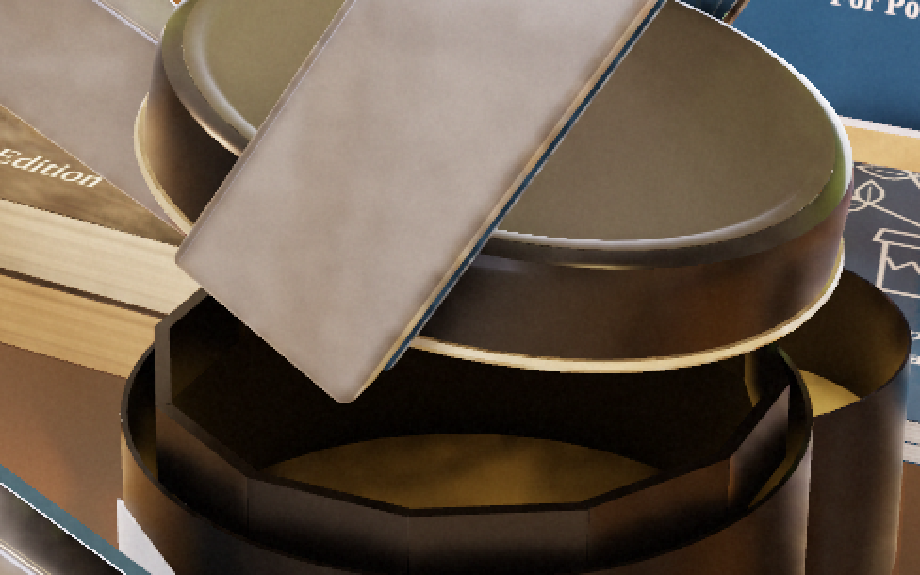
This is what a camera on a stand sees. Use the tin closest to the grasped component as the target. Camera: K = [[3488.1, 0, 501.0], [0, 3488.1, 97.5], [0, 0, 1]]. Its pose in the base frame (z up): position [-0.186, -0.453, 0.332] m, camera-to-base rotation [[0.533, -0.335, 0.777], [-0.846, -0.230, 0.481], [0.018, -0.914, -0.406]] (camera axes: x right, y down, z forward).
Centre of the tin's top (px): (465, 352)
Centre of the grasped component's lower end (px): (490, 184)
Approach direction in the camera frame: [-0.02, 0.91, 0.41]
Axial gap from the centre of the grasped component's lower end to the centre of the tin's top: 12.0 mm
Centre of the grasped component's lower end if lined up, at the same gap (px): (467, 235)
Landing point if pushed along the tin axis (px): (488, 297)
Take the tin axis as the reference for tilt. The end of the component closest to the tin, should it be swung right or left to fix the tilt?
It should be swung right.
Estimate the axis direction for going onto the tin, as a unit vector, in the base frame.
[0.00, 0.00, -1.00]
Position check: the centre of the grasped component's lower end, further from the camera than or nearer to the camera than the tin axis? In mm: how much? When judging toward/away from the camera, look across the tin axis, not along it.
11.0 mm further
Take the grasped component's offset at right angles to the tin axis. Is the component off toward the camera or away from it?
away
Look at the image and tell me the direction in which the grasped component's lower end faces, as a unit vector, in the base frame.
[-0.06, 0.16, -0.99]
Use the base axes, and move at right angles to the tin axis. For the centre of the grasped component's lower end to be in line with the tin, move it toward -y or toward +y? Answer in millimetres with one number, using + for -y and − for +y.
4.1
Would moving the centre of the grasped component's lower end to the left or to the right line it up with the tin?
Left
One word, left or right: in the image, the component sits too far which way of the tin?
right
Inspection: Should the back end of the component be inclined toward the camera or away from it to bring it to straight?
The back end should be inclined 1.8° away from the camera.
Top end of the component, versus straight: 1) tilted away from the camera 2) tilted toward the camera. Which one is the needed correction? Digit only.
1
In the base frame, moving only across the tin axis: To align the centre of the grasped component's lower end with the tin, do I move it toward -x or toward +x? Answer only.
-x
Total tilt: 9.6°
